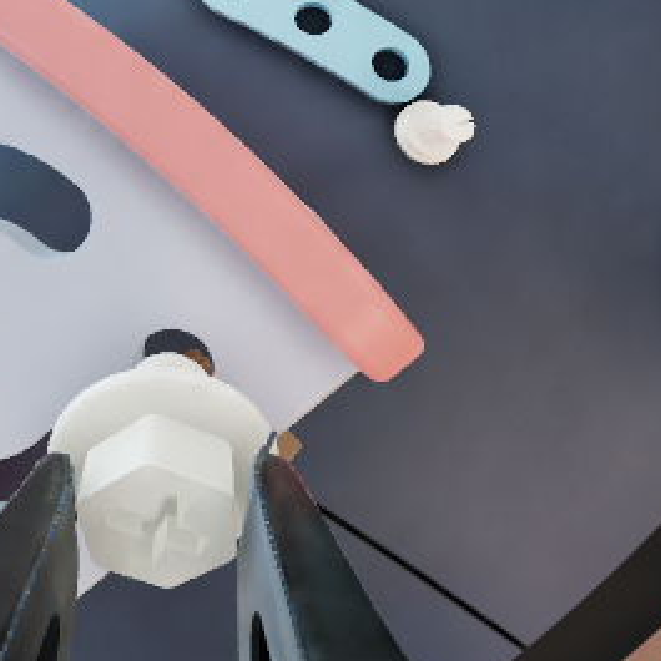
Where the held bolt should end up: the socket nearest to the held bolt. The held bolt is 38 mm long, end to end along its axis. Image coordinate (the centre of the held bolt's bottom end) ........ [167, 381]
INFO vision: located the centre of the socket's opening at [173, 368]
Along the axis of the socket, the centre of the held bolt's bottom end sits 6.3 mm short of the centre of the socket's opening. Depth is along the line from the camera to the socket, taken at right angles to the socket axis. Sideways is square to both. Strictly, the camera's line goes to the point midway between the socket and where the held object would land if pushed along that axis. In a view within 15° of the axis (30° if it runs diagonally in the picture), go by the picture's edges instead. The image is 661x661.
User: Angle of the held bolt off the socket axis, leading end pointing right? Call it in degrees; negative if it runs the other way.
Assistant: -12
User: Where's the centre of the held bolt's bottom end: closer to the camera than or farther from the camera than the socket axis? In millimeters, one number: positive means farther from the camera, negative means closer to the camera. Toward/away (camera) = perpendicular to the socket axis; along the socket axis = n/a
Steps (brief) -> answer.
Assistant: Leading end at [167, 381], socket at [173, 368]
Gap along the axis ≈ 6.3 mm
Pushed straight in, it lands at [173, 370]
Its miss has a component of 1.4 px farther from the camera
Scale that way ≈ 4.97 px/mm
Offset = 1.4 / 4.97 = 0.3 mm
=> +0.3
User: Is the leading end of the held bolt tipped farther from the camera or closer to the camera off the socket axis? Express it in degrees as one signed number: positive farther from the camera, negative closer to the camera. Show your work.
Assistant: Leading end at [167, 381]
30 mm back along its center line: [158, 491]
If it were straight, that would be at [124, 456]
The difference has a component of 16.9 px farther from the camera
At about 6.35 px/mm, that's 16.9 / 6.35 = 2.7 mm
Its rear end leans asin(2.7 / 30) = 5° that way, so its leading end points closer to the camera
=> -5
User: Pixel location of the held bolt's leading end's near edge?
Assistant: [184, 353]
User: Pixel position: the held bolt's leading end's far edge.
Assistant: [151, 408]
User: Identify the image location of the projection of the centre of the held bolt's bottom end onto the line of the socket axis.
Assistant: [166, 379]
